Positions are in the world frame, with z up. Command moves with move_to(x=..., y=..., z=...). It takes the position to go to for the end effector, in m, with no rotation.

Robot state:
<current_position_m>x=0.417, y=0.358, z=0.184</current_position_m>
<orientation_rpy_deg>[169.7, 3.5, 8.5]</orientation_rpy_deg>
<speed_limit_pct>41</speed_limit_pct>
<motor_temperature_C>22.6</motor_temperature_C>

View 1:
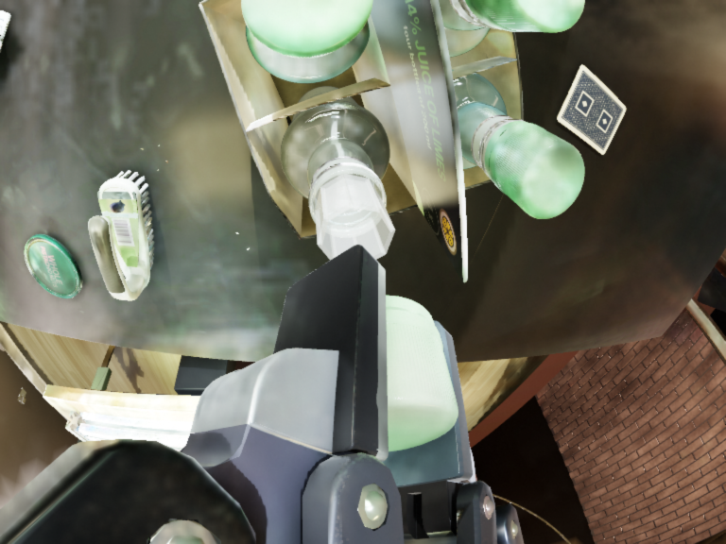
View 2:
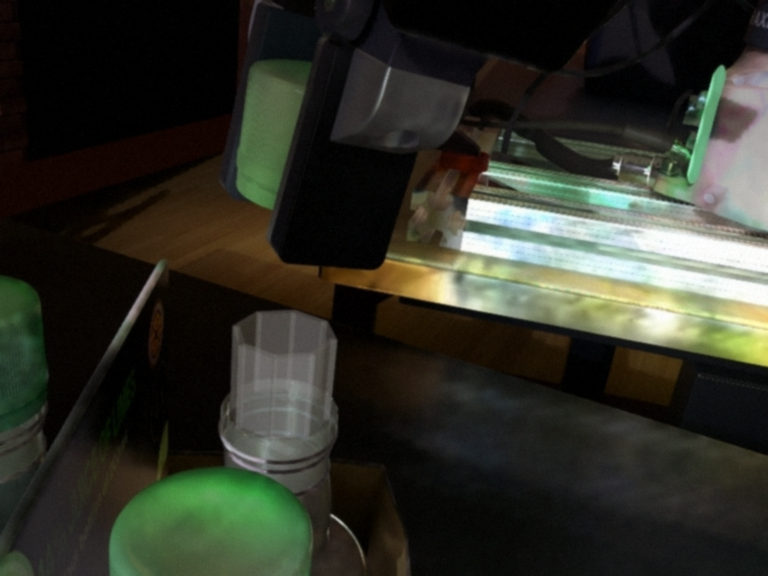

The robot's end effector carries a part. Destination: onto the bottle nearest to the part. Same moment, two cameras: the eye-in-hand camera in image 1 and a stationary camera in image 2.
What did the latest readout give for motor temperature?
22.6 C
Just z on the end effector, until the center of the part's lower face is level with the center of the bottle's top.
move_to(x=0.417, y=0.358, z=0.158)
